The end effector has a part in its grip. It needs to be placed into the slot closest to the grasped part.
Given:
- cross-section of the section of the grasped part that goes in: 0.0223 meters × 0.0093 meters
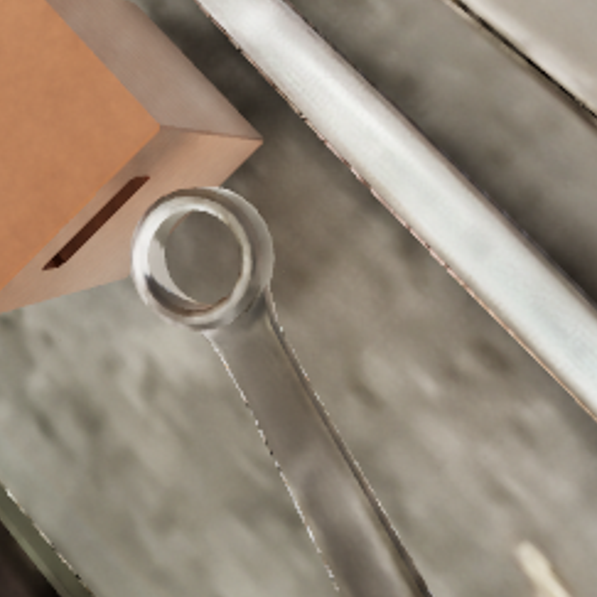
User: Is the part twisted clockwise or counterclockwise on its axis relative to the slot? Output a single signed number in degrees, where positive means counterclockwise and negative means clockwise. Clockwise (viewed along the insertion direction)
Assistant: 4
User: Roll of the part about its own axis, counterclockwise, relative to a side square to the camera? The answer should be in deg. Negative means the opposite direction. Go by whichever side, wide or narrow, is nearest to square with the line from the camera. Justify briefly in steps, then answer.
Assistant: Across its leading end, its midline runs from (141, 212) to (196, 178)
Square to the camera, that would run from (138, 212) to (198, 179)
So it's rolled about 20° counterclockwise
Final answer: 20
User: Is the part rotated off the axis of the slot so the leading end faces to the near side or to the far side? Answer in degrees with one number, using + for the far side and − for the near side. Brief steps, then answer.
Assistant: If it were straight, the part would be seen about 79° from end-on
It's seen about 81° from end-on
Its tail end leans 81 - 79 = 2° to the far side, so its leading end points to the near side
Final answer: -2
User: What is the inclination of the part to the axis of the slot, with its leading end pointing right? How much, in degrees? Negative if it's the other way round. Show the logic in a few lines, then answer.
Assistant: Leading end at (168, 196)
50 mm back along its center line: (324, 486)
If it were straight, that would be at (388, 440)
The difference has a component of 79.0 px left
At about 6.7 px/mm, that's 79.0 / 6.7 = 11.8 mm
Its tail end leans asin(11.8 / 50) = 14° that way, so its leading end points right
Final answer: 14
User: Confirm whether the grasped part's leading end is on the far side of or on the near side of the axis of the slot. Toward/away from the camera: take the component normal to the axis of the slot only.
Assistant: Near side
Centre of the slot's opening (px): (96, 222)
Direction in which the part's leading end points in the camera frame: [-0.47, -0.84, 0.26]
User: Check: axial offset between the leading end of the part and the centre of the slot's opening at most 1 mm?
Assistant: No
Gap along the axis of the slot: 7.1 mm
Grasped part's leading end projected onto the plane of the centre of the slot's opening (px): (139, 164)
